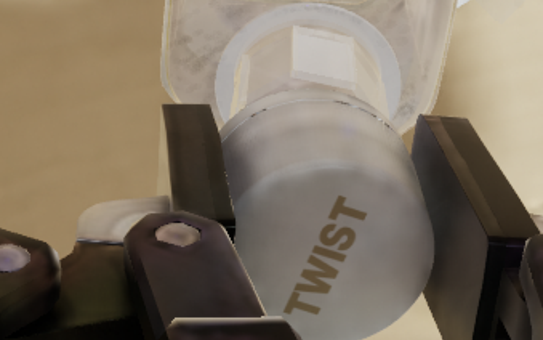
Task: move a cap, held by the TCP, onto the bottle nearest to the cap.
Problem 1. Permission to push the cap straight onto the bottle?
No. Tilt the cap's tail end 8 deg left and 2 deg to the far side, pivoting on its leading end. Then slide it straight on.
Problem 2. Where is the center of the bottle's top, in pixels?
(306, 144)
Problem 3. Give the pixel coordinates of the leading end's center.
(304, 183)
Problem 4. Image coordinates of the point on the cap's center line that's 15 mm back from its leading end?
(319, 235)
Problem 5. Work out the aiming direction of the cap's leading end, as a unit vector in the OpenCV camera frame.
[0.02, -0.36, 0.93]
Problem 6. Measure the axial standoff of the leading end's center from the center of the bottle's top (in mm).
12
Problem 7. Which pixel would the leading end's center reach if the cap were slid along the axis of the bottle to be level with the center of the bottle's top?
(304, 144)
